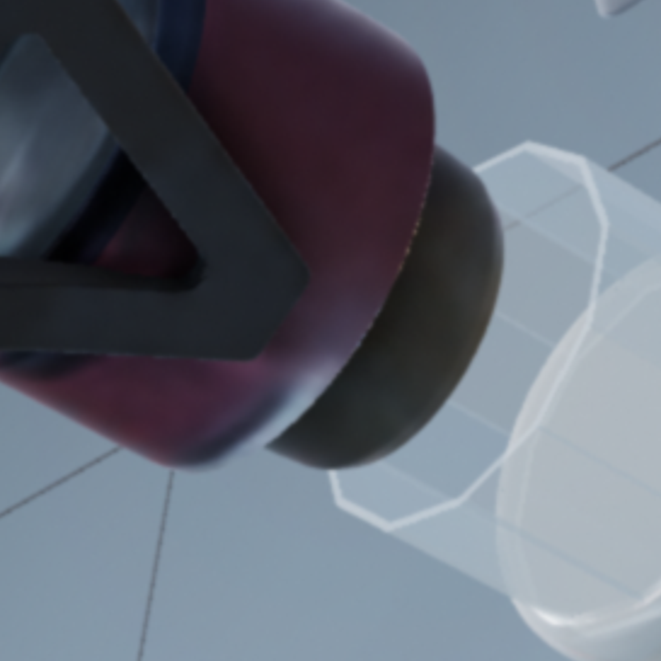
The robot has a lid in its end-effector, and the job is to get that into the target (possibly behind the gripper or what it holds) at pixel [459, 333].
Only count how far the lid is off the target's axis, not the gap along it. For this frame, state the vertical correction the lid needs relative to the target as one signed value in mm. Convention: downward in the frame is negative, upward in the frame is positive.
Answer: +3.0 mm
